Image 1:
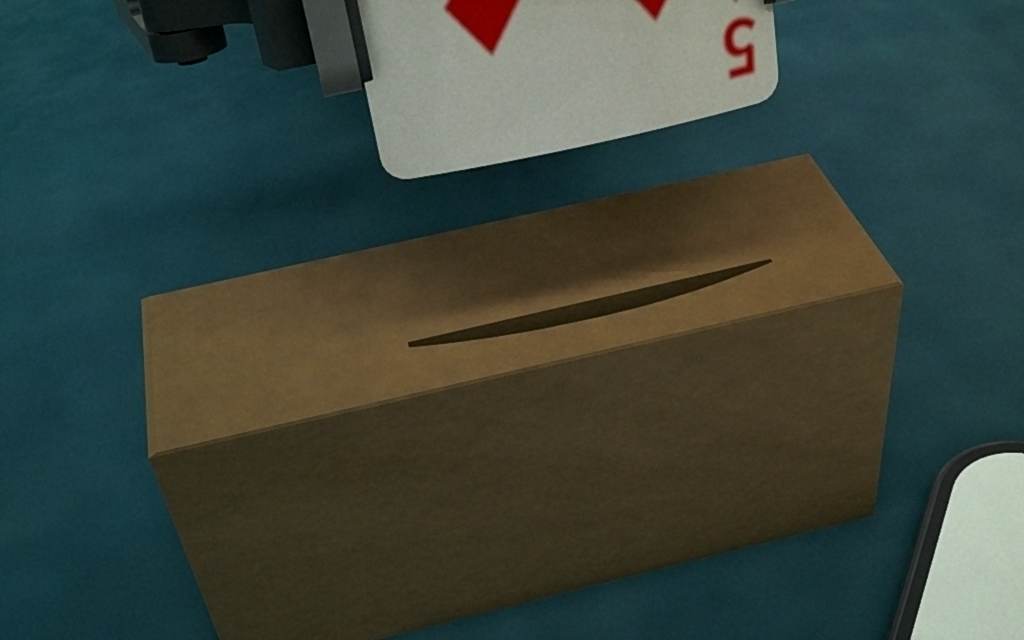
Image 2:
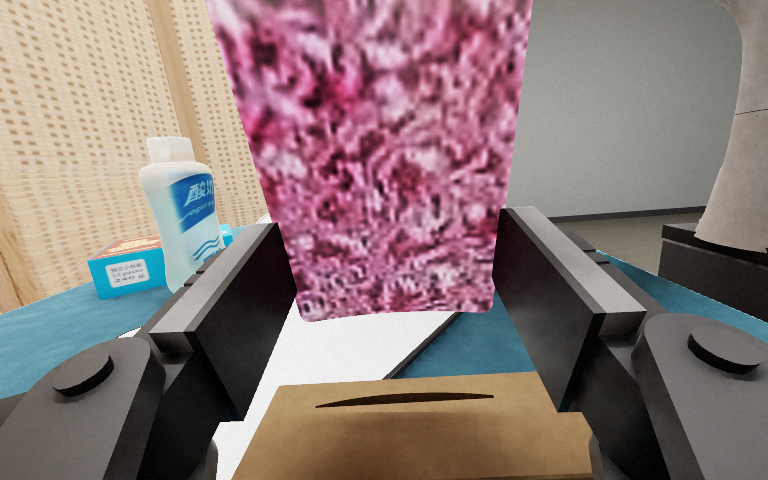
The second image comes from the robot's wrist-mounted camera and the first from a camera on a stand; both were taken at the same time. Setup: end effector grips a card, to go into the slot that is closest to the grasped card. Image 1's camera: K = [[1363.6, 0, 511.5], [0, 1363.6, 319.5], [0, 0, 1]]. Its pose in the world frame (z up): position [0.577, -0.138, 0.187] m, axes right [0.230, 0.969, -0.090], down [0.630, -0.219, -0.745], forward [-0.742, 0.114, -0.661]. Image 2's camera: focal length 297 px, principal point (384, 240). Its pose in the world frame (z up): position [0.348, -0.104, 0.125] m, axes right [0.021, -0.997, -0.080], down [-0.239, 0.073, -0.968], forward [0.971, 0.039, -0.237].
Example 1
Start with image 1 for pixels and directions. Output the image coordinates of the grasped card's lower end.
(587, 141)
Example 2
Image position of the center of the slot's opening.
(595, 308)
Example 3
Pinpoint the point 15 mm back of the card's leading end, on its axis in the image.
(572, 32)
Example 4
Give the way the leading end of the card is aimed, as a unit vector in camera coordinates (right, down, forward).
[0.16, 0.89, 0.42]
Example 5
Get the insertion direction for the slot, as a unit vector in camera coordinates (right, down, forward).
[0.09, 0.75, 0.66]
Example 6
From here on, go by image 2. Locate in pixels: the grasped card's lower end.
(395, 315)
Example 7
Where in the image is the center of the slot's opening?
(403, 398)
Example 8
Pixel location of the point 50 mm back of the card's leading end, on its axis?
(382, 143)
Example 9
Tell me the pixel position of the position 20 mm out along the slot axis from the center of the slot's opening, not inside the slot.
(399, 343)
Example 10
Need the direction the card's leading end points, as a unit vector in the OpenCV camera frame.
[0.08, 0.86, 0.50]
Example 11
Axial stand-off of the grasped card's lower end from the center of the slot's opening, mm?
29.5 mm
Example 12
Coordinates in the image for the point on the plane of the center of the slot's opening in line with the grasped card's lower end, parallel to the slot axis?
(402, 398)
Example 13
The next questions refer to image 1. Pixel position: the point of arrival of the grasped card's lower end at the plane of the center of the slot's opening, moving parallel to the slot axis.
(598, 306)
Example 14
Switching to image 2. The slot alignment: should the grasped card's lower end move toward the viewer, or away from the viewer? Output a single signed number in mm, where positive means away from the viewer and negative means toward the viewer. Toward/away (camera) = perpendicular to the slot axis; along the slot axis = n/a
0.2
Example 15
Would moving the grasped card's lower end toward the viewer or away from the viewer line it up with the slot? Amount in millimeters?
away, 0.2 mm
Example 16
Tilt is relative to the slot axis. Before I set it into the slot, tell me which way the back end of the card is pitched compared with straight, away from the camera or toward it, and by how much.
Toward the camera by 16°
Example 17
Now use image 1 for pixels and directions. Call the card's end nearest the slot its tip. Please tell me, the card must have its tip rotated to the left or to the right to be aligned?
To the left.
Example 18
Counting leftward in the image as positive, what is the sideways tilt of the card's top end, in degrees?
4°
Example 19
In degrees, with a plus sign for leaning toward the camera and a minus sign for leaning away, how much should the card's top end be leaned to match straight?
+16°
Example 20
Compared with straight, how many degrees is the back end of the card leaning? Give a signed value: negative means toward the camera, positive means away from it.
+16°
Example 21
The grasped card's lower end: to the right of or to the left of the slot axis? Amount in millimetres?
right, 0.4 mm
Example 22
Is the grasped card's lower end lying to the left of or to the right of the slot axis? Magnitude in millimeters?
right, 0.4 mm
